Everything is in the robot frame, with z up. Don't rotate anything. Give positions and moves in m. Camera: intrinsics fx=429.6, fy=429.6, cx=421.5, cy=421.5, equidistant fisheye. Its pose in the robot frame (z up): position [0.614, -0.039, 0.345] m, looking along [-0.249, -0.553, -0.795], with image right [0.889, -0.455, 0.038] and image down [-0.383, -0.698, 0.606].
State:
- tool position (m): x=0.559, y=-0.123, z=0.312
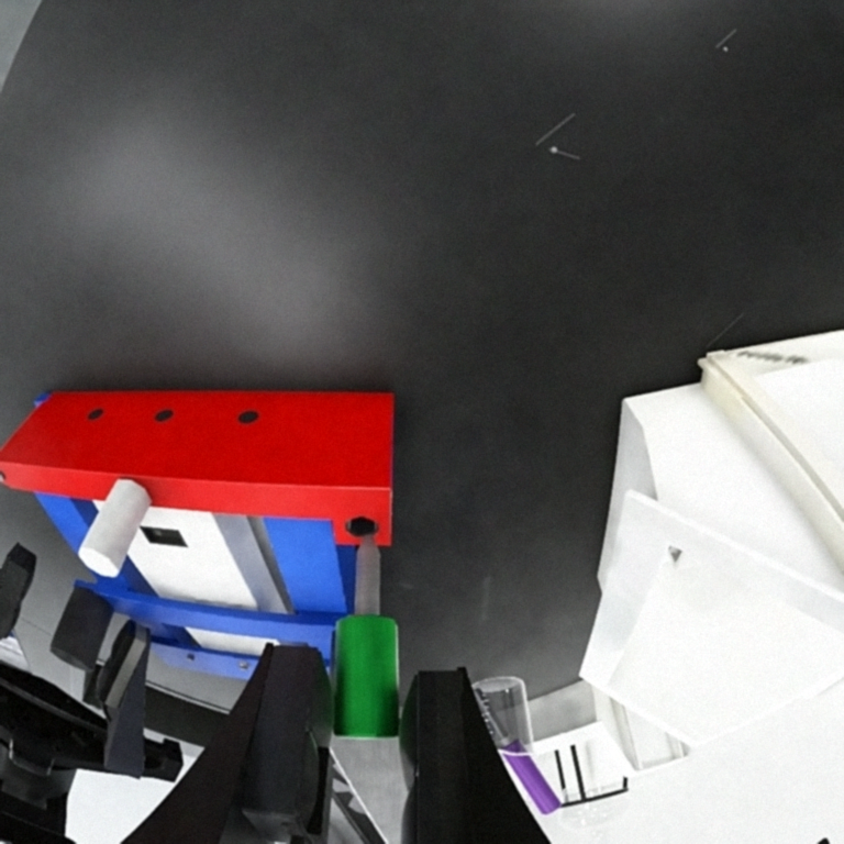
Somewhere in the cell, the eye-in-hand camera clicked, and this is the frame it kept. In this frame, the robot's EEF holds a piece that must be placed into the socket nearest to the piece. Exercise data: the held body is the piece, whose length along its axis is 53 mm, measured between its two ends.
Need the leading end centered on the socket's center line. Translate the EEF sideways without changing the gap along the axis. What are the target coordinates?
x=0.557, y=-0.122, z=0.312
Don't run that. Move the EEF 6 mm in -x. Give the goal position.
x=0.553, y=-0.123, z=0.312
